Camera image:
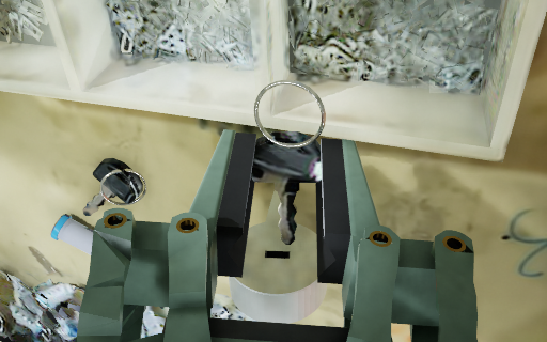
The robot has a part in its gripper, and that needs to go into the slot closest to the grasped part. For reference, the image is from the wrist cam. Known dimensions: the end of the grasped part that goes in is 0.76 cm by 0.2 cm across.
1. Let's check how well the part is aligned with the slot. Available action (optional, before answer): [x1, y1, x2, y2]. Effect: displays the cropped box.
[220, 180, 330, 290]
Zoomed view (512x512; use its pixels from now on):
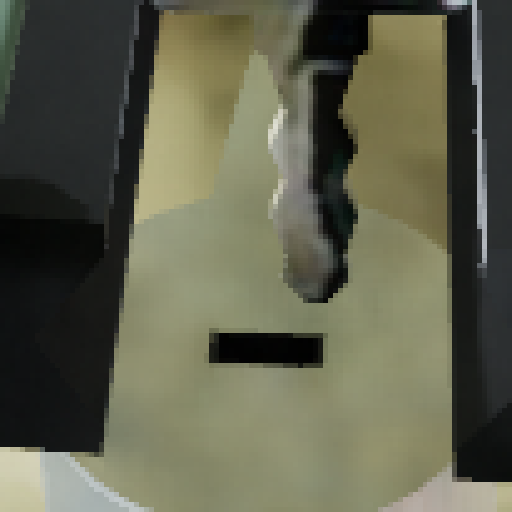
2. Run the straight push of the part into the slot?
Not yet. Shift the part 4.6 mm to the left and 2.4 mm toward the viewer. Then push it straight in.
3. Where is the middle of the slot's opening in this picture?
(266, 348)
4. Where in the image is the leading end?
(316, 295)
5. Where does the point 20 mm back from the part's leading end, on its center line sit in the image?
(313, 132)
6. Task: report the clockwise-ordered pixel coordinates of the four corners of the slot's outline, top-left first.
(218, 333), (317, 336), (315, 364), (214, 361)
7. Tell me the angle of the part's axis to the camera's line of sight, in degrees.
43
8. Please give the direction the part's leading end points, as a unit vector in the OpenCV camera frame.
[0.03, 0.78, 0.62]
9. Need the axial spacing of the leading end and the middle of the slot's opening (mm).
4.3
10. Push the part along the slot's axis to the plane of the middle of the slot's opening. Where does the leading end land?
(317, 328)
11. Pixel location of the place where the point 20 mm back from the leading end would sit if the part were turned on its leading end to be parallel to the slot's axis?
(315, 127)
